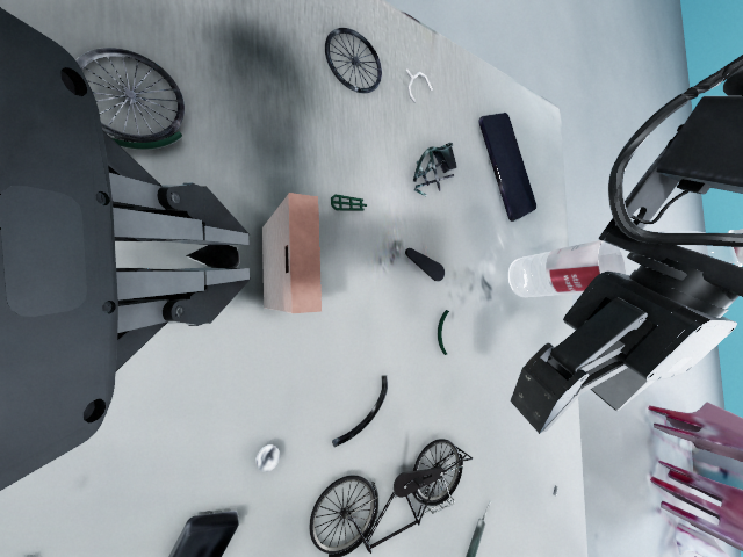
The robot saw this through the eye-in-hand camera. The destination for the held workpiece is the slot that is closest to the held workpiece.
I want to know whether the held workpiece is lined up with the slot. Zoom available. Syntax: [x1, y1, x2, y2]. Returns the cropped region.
[160, 170, 330, 340]
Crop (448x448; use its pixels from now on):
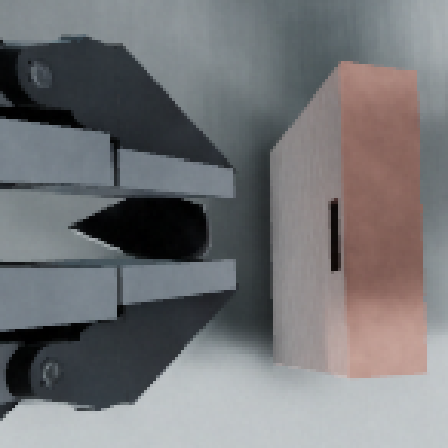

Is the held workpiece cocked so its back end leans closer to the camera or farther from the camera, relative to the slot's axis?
farther

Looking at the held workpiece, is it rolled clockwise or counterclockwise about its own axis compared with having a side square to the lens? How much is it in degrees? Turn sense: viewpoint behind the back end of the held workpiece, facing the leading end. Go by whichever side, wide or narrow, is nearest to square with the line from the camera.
15 degrees counterclockwise

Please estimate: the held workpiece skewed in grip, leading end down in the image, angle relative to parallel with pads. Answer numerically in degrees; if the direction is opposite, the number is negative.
1

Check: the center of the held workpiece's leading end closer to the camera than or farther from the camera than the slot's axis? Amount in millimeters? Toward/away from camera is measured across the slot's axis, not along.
Hard to tell from this view: probably between 7.0 mm closer and 6.0 mm farther. A closer look or another angle would help.
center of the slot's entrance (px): (334, 235)
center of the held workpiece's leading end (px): (209, 231)
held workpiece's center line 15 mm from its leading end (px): (129, 228)
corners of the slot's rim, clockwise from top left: (329, 202), (338, 196), (339, 270), (331, 273)
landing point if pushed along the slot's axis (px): (337, 234)
